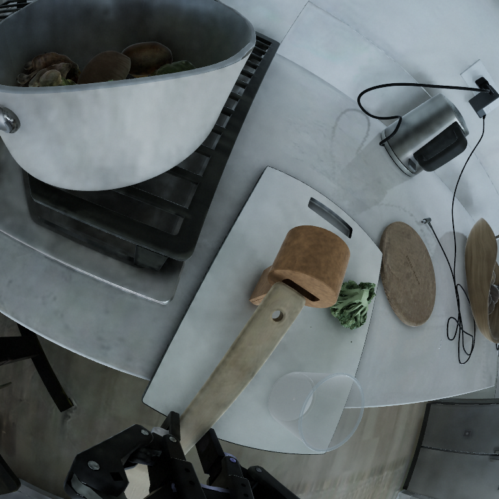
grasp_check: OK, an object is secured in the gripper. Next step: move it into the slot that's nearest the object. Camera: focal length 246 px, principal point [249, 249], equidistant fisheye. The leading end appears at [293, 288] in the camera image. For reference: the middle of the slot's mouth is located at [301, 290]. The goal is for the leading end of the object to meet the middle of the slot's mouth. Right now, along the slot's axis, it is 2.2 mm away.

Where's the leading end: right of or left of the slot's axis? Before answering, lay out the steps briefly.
Leading end at [293, 288], slot at [301, 290]
Gap along the axis ≈ 2.2 mm
Pushed straight in, it lands at [294, 285]
Its miss has a component of 7.7 px left
Scale that way ≈ 1.51 px/mm
Offset = 7.7 / 1.51 = 5.1 mm
Final answer: left
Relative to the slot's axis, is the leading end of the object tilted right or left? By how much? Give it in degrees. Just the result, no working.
right, 11 degrees
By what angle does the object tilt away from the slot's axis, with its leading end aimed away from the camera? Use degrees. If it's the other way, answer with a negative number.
-21
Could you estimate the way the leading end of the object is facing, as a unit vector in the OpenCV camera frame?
[0.56, -0.83, 0.06]
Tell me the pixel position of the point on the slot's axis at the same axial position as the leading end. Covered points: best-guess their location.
[299, 293]
